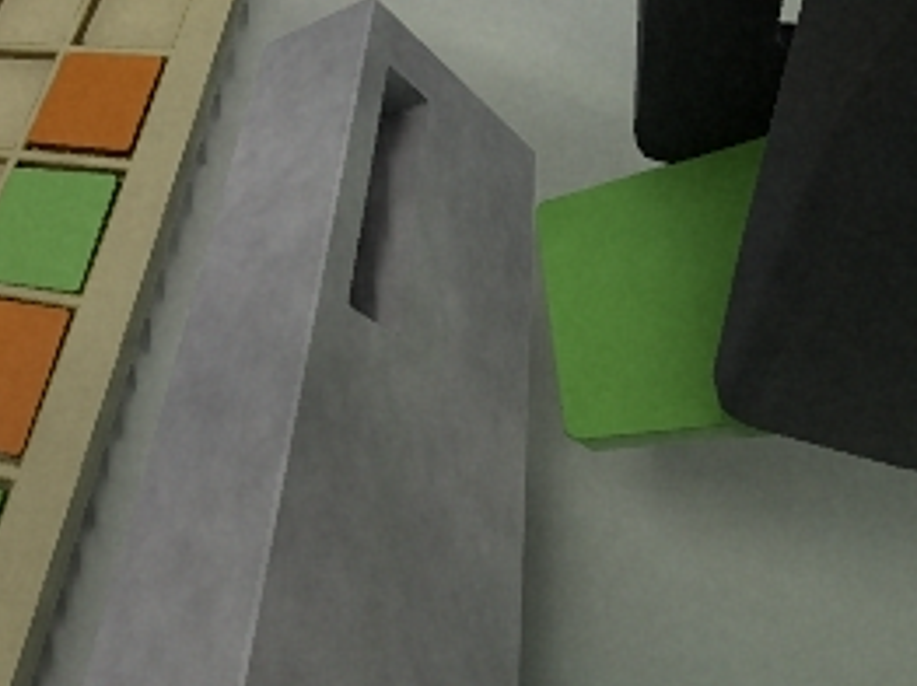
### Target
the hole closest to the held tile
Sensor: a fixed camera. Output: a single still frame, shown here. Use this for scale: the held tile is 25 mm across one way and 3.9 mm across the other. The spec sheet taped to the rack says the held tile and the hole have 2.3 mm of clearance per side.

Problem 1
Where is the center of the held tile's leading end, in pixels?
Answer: [555, 317]
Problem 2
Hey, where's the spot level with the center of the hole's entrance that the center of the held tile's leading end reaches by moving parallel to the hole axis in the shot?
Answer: [458, 323]
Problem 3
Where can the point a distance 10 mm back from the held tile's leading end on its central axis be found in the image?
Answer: [660, 295]
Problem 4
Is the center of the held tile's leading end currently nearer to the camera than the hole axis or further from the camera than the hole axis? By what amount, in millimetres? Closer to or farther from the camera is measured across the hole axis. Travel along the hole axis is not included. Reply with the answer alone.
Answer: 7.4 mm further
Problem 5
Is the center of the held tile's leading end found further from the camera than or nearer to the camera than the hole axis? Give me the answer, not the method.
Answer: Further
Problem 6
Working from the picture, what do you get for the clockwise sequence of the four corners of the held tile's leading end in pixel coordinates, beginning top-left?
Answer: [531, 203], [548, 219], [583, 453], [564, 441]
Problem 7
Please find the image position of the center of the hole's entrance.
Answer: [393, 190]
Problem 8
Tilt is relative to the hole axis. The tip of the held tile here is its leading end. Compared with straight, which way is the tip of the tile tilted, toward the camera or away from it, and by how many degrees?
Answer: Toward the camera, 6°
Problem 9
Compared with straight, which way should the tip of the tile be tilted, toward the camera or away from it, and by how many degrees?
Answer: Away from the camera, 6°
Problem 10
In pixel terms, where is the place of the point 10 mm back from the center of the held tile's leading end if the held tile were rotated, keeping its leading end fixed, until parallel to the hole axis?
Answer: [661, 309]
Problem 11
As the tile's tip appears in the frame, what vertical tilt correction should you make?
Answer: Tip tilted up
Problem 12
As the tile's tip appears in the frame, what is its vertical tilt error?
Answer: Tip tilted down
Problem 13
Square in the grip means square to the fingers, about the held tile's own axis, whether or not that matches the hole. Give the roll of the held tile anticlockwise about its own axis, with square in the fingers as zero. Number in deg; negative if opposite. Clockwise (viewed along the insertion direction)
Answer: 10
